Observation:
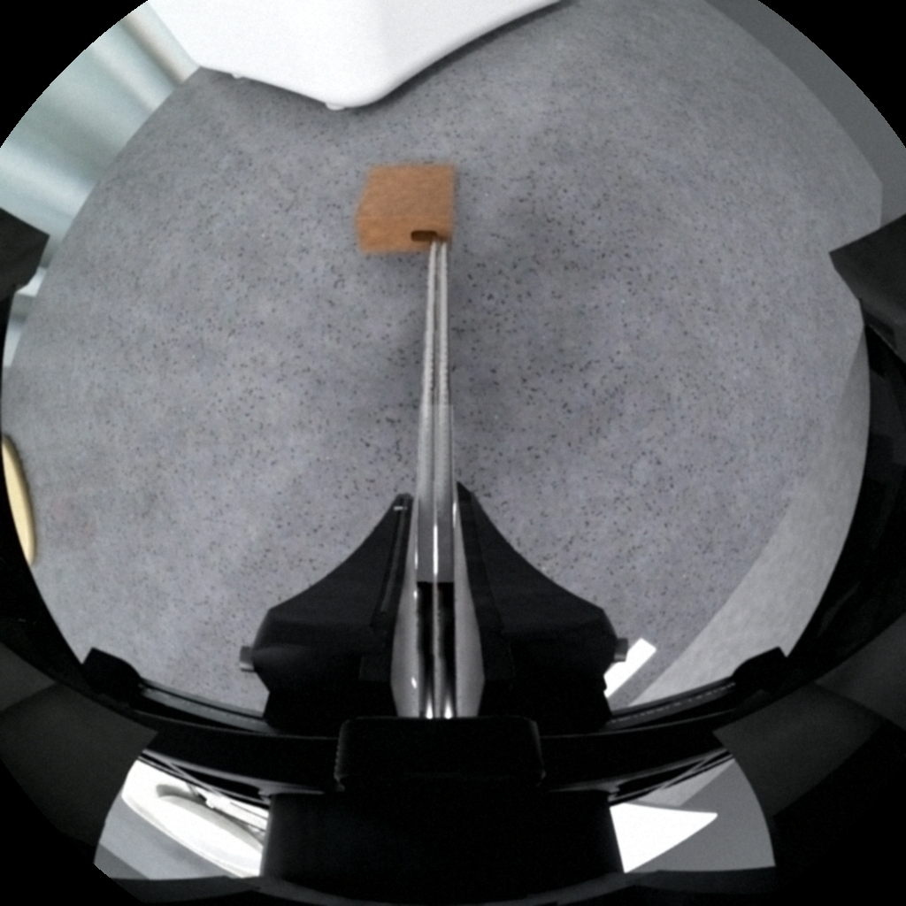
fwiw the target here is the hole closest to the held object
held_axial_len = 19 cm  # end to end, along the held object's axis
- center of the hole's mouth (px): [424, 236]
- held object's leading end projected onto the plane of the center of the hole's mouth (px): [439, 235]
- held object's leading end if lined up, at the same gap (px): [424, 238]
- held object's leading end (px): [439, 238]

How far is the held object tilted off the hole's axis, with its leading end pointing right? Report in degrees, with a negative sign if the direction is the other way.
-1
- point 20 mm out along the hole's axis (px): [421, 265]

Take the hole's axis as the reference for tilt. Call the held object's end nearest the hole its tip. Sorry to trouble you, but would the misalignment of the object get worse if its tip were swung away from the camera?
No

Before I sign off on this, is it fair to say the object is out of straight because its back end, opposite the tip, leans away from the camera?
Yes
